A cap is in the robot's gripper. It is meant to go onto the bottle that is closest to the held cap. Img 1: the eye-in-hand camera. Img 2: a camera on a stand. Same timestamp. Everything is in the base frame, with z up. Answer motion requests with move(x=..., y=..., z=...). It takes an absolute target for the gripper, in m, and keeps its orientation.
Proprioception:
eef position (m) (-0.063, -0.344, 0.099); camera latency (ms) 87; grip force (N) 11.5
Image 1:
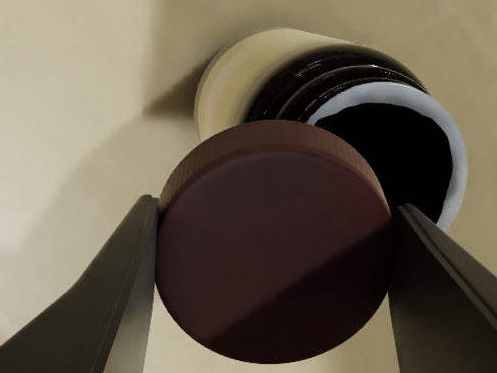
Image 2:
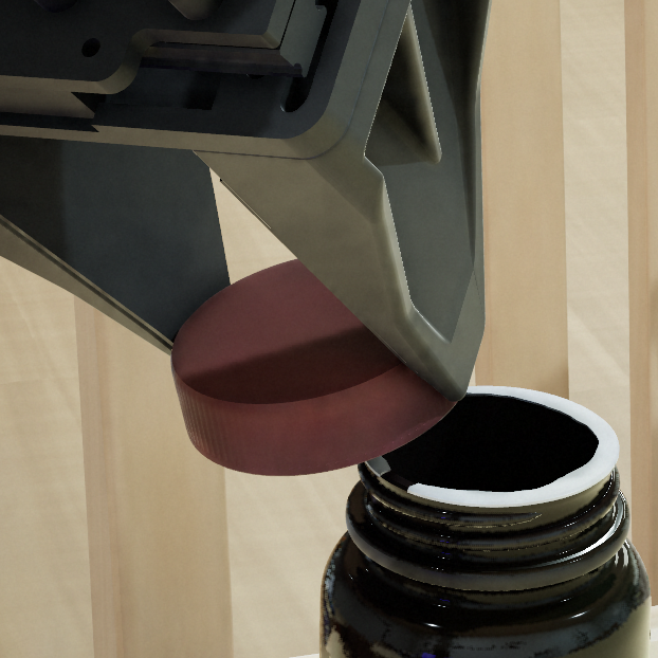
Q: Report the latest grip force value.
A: 11.5 N
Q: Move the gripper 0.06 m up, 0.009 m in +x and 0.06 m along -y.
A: move(x=-0.054, y=-0.404, z=0.159)
